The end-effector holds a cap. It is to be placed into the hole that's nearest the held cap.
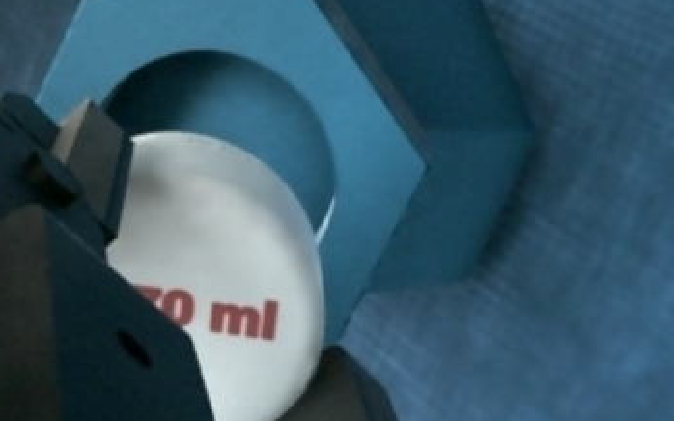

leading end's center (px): (180, 261)
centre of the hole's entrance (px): (206, 176)
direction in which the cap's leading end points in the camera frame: [0.09, -0.23, 0.97]
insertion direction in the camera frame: [0.18, -0.11, 0.98]

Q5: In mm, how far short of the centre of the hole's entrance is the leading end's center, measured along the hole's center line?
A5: Hard to tell from nearly end-on: roughly 15 to 34 mm. A side view would help.
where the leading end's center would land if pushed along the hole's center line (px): (208, 209)
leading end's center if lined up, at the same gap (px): (178, 223)

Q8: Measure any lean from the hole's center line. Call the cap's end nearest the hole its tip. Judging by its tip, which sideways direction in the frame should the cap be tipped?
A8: Right

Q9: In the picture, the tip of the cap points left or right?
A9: left

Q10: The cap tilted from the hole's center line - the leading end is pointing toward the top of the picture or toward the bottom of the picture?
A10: up

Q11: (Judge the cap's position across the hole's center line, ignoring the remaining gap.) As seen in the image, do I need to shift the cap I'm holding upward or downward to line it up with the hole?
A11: upward

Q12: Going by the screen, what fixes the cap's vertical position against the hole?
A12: Bring it higher
